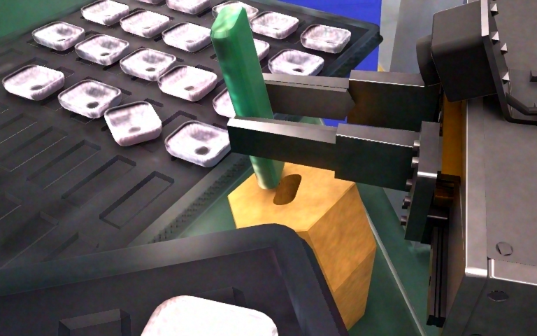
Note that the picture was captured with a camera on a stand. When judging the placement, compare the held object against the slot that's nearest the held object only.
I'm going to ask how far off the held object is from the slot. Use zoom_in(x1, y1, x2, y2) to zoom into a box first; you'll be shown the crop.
zoom_in(160, 0, 390, 230)
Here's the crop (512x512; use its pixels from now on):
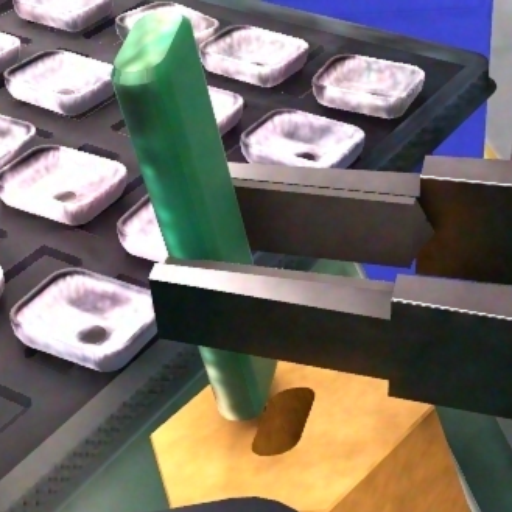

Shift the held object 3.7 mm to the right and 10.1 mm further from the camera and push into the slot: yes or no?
No. That move goes the wrong way. Swing the held object's tail end 5° to the left and 13° further from the camera, pivoting on its leading end. Move the held object 3.7 mm to the right and 10.1 mm nearer to the camera. Then slide it straight in.

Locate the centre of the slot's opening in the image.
[283, 420]

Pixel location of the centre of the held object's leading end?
[250, 388]

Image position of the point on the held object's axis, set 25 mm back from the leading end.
[225, 302]

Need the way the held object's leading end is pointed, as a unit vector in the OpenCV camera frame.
[0.20, 0.68, 0.70]

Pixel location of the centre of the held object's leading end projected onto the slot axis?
[277, 405]

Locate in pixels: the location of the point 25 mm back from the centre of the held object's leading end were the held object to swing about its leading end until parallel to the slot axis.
[207, 291]

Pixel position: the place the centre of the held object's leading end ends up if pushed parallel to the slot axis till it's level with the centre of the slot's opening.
[256, 402]
